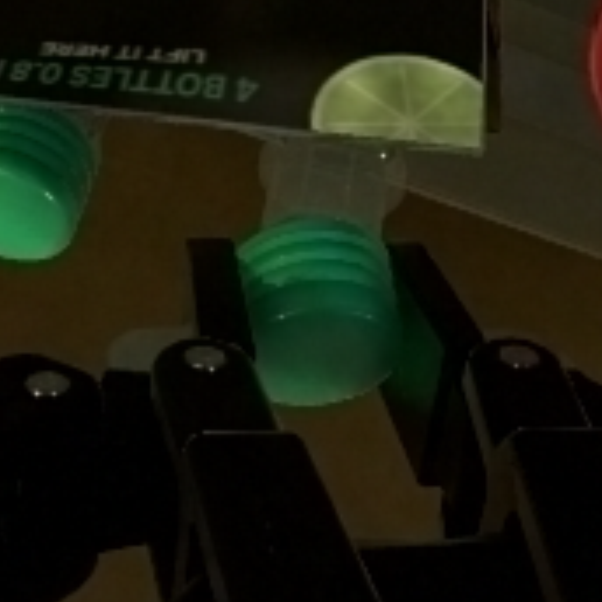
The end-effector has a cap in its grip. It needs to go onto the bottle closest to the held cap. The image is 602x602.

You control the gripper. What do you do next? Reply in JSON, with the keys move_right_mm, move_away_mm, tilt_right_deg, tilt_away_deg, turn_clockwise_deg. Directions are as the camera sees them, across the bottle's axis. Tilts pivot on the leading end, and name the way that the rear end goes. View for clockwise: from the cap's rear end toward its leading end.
{"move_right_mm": 1.1, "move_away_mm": 4.5, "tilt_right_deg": -14, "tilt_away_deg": 4, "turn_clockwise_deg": 0}
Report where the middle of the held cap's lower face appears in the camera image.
(307, 271)
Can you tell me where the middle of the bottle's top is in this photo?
(319, 246)
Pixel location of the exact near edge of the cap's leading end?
(316, 214)
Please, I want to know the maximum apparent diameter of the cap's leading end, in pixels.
169
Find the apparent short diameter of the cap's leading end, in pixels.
105
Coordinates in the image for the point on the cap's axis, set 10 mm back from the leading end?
(313, 324)
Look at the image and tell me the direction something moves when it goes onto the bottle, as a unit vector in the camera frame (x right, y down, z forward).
[0.26, -0.71, 0.65]
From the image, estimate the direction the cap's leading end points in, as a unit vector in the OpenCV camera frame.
[0.01, -0.69, 0.73]
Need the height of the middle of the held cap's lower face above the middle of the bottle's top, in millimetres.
8.6
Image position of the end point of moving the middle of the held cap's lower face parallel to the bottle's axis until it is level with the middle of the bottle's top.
(315, 228)
